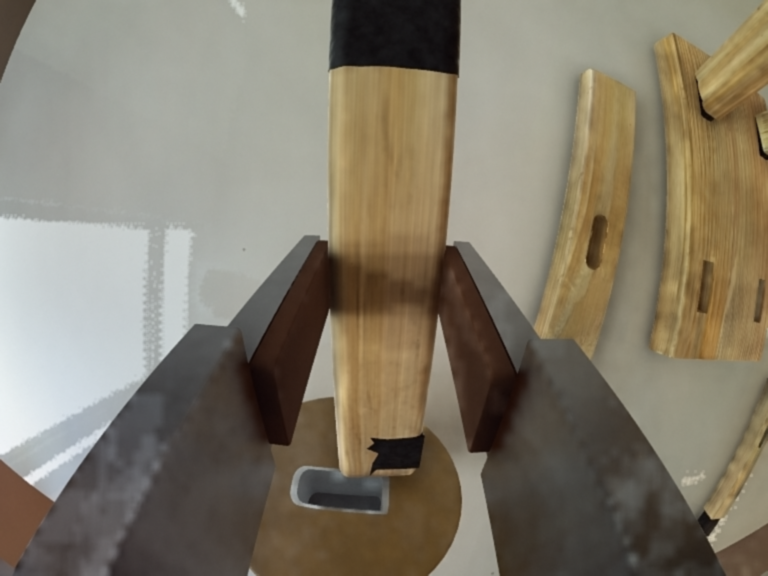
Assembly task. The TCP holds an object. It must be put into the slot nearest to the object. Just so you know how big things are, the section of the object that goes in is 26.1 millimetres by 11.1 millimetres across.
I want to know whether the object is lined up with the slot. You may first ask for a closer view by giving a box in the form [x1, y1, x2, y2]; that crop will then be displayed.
[220, 206, 590, 576]
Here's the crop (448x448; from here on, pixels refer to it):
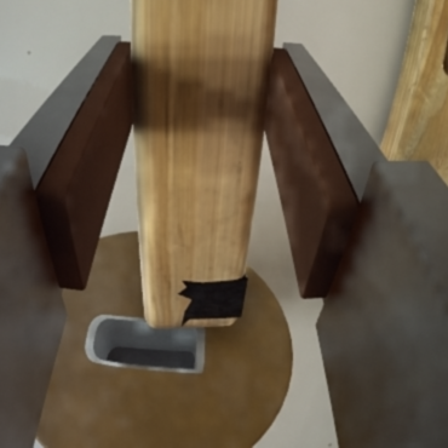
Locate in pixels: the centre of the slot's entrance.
[144, 342]
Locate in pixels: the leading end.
[191, 315]
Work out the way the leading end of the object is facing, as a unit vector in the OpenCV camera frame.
[-0.04, 0.91, 0.41]
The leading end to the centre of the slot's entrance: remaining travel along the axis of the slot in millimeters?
7.4 mm
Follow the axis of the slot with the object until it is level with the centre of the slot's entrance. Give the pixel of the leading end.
[190, 325]
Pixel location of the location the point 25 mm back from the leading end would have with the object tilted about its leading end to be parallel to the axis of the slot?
[193, 269]
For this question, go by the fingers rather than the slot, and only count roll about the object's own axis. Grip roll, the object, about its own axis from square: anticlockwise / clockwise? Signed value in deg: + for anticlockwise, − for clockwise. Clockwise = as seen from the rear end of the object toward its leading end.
6
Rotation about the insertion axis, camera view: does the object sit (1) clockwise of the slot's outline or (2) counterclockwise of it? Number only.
2
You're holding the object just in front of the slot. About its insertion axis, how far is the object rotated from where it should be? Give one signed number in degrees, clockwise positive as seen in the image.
-7°
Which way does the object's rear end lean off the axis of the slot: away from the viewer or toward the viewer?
Away
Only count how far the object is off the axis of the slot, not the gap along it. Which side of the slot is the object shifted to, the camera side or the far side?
The far side, 5.0 mm.
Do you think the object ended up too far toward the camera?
No
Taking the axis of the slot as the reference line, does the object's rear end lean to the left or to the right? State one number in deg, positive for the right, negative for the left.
1
